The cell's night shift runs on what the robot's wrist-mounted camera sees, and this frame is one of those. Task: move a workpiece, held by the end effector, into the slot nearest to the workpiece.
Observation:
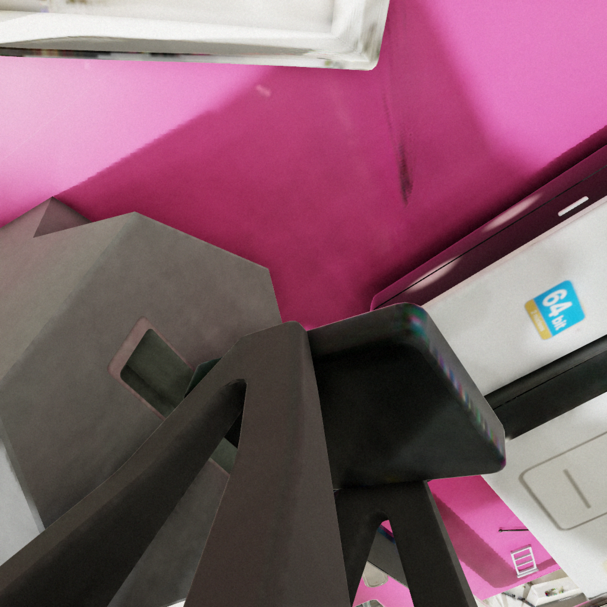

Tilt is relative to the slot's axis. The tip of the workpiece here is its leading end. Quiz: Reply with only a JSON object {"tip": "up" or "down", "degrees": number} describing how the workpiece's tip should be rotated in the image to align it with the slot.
{"tip": "up", "degrees": 11}
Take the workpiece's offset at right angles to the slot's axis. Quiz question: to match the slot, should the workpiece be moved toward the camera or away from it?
Toward it
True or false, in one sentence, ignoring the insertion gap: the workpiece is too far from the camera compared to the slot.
True, it is too far from the camera.
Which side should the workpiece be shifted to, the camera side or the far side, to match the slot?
The camera side, 6.6 mm.
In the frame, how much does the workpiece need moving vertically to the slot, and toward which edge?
4.7 mm, toward the top edge
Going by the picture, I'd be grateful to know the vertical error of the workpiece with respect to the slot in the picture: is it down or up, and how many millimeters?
Down, 4.7 mm
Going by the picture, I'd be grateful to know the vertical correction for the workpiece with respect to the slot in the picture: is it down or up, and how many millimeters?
Up, 4.7 mm
